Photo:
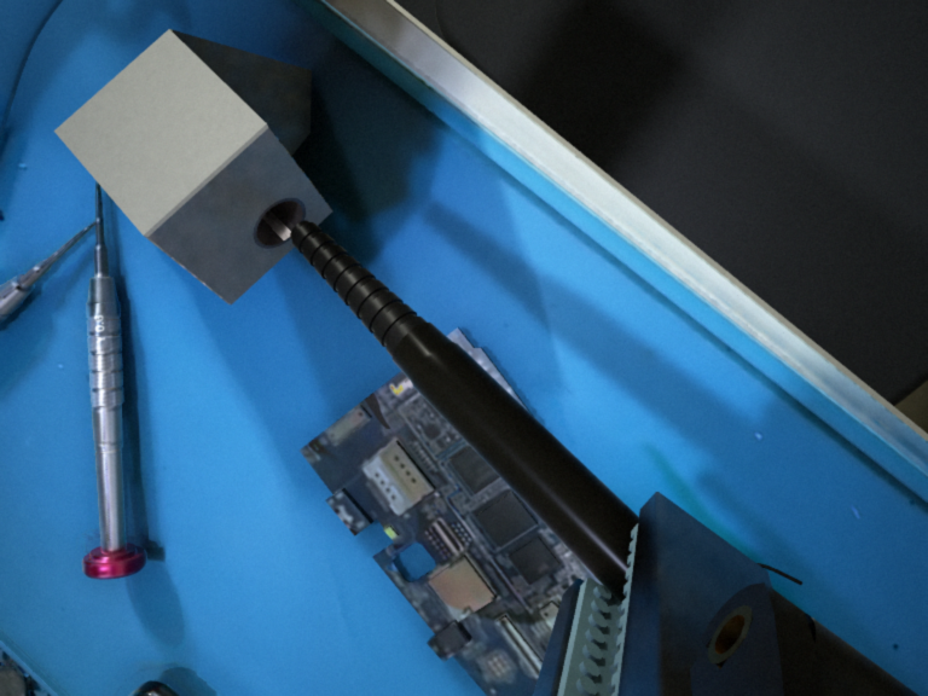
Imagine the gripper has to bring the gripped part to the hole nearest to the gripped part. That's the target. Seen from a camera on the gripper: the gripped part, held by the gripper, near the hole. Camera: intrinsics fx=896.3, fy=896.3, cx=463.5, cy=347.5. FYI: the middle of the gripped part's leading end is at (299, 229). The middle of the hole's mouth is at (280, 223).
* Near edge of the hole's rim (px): (267, 211)
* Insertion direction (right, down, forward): [-0.65, -0.65, 0.39]
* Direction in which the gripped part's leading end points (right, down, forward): [-0.68, -0.66, 0.33]
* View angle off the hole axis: 53.2 degrees
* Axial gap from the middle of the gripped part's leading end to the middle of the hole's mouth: 2.7 mm
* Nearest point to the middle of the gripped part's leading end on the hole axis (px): (287, 231)
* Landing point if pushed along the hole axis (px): (292, 222)

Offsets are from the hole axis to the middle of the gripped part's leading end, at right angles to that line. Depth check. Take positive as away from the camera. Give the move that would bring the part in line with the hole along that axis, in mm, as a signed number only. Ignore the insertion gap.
-2.5

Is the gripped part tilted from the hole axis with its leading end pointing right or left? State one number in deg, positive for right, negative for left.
-0.7

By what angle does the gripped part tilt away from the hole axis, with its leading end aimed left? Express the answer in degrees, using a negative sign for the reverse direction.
0.7

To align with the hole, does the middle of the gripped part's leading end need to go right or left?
Left

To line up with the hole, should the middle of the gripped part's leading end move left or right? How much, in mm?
Left, 2.0 mm

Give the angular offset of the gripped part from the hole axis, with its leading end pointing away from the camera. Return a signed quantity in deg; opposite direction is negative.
-3.8

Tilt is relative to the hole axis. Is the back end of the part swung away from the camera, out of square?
Yes
